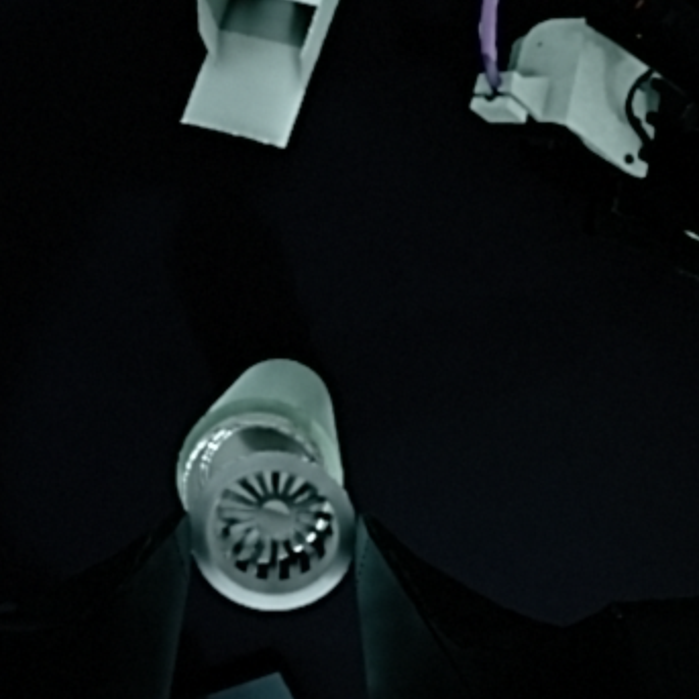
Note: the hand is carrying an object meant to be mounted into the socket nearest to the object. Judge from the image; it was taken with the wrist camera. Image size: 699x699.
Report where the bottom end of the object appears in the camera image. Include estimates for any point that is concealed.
[275, 513]
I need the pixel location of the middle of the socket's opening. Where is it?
[254, 494]
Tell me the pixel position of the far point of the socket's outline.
[239, 557]
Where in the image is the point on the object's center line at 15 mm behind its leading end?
[272, 532]
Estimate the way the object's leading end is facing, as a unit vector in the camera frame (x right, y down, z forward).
[0.00, -0.23, 0.97]
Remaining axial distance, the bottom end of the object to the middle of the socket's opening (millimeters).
36.2 mm
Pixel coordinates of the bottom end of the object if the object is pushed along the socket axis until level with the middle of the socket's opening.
[281, 475]
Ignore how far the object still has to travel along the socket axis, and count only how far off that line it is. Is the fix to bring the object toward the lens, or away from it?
Away from the lens, 8.7 mm.
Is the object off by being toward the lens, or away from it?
Toward the lens, 8.7 mm.
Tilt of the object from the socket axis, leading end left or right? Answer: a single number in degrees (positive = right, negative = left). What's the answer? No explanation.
-1
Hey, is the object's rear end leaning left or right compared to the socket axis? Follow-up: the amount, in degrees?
right, 1 deg
